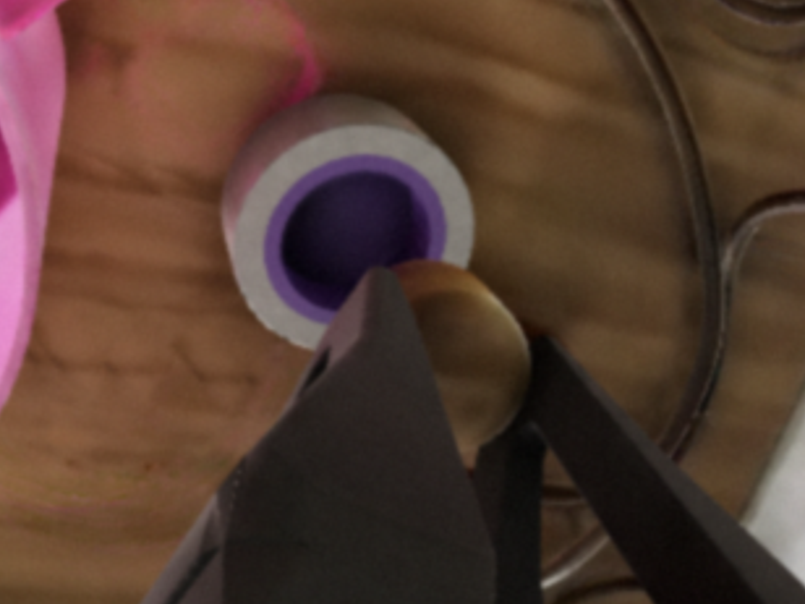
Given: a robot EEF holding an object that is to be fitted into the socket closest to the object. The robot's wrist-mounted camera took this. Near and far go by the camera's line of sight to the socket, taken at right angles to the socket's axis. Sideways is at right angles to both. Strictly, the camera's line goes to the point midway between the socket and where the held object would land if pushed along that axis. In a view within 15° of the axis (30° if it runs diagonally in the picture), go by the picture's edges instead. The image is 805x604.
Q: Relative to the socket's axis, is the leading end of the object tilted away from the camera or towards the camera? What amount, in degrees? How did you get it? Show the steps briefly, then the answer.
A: Leading end at (417, 337)
20 mm back along its center line: (447, 377)
If it were straight, that would be at (456, 402)
The difference has a component of 23.9 px towards the camera
At about 5.71 px/mm, that's 23.9 / 5.71 = 4.2 mm
Its rear end leans asin(4.2 / 20) = 12° that way, so its leading end points away from the camera
Answer: 12° away
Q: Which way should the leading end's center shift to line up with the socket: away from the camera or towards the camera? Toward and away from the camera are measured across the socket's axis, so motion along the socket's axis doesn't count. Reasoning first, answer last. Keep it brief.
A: Leading end at (417, 337), socket at (356, 243)
Gap along the axis ≈ 48.0 mm
Pushed straight in, it lands at (352, 228)
Its miss has a component of 15.0 px towards the camera
Scale that way ≈ 4.42 px/mm
Offset = 15.0 / 4.42 = 3.4 mm
Answer: Away
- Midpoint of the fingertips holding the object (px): (444, 332)
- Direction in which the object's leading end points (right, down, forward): [-0.30, -0.33, 0.90]
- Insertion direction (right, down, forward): [-0.36, -0.50, 0.79]
